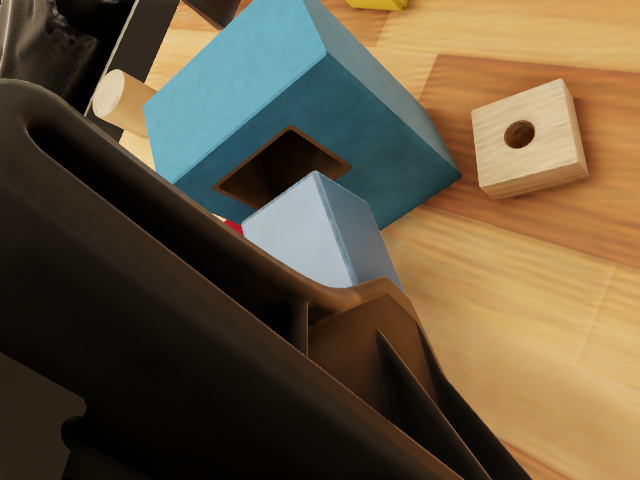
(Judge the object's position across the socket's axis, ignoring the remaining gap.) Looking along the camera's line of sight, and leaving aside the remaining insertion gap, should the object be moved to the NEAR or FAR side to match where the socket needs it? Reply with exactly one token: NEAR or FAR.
NEAR

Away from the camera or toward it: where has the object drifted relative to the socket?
Away from it

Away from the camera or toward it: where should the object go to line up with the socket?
Toward it

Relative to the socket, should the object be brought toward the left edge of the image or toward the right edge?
It should be brought toward the left edge.

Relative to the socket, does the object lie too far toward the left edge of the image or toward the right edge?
It lies too far toward the right edge.
